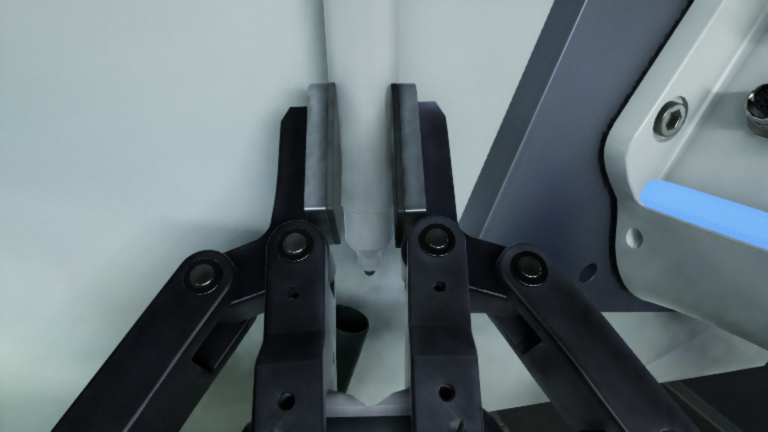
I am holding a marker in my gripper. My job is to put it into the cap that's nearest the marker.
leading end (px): (369, 274)
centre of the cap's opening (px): (347, 318)
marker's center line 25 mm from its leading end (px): (368, 213)
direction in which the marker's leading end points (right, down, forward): [0.00, 0.83, 0.56]
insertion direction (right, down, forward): [-0.31, 0.89, 0.34]
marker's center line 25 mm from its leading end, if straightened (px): (392, 208)
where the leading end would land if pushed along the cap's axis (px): (354, 317)
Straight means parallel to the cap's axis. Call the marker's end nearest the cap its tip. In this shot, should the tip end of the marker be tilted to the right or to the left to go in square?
It should be tilted to the left.
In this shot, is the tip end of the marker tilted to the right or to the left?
It's tilted to the right.
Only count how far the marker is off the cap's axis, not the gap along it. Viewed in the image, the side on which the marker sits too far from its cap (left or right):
Right
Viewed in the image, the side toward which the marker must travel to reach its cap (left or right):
Left
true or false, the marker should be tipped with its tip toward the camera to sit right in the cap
true
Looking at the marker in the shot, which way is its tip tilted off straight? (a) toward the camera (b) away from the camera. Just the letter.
b
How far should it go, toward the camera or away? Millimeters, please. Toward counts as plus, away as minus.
+3 mm
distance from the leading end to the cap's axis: 4 mm
